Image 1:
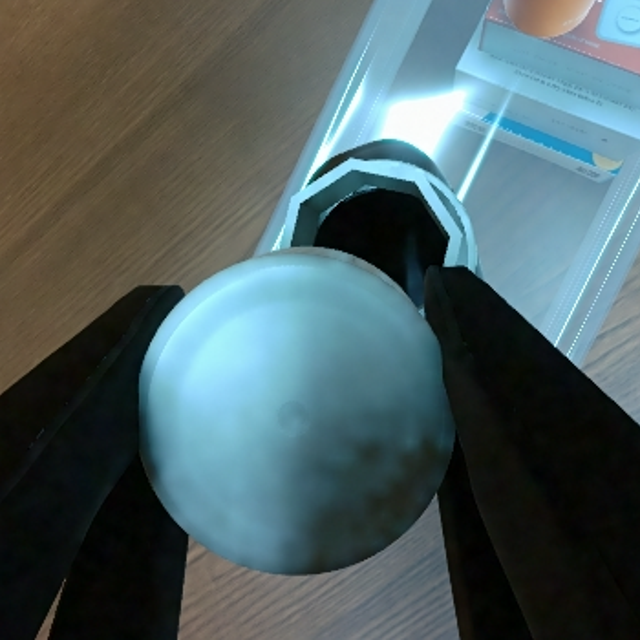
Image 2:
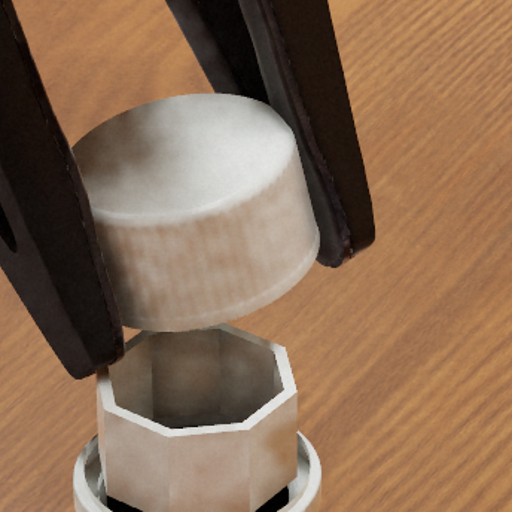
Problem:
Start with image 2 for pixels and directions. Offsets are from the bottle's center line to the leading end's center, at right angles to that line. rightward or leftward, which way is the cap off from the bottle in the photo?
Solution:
rightward
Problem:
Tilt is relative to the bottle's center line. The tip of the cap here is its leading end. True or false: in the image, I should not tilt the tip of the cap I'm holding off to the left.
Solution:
False
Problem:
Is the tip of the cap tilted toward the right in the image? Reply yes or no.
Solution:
yes
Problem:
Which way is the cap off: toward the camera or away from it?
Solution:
Away from the camera, 15.8 mm.
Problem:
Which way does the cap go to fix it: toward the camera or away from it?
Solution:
Toward the camera, 15.8 mm.
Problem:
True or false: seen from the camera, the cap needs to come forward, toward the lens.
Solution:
True
